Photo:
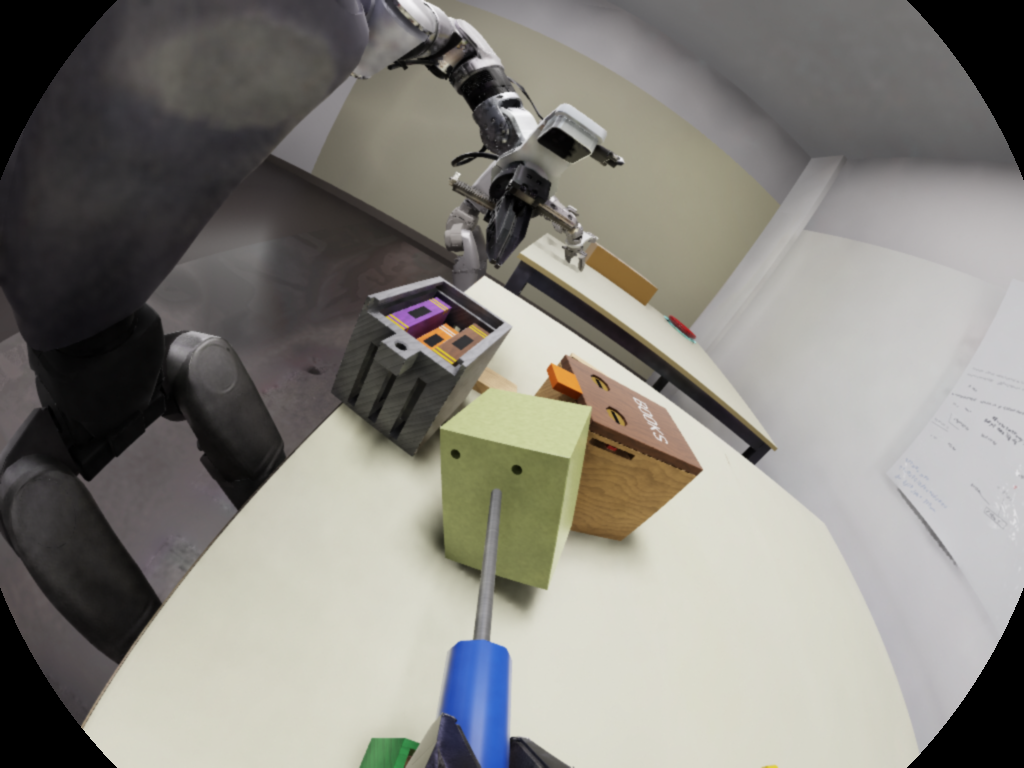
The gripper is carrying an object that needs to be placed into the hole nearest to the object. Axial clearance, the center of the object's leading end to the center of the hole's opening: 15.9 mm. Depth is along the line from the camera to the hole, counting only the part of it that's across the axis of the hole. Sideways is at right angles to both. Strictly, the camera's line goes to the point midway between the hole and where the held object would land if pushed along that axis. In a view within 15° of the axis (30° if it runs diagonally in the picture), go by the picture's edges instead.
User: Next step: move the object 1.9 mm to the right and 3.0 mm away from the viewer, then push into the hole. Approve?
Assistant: No. That move goes the wrong way. Swing the object's tail end 15.7° to the left and 10.2° away from the viewer, pivoting on its leading end. Shift the object 1.9 mm to the right and 3.0 mm toward the viewer. Then push it straight in.
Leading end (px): (496, 490)
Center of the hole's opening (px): (516, 469)
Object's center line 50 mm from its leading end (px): (487, 579)
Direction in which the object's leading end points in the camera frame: [0.02, -0.30, 0.95]
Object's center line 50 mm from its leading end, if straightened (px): (437, 572)
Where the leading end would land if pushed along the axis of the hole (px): (510, 471)
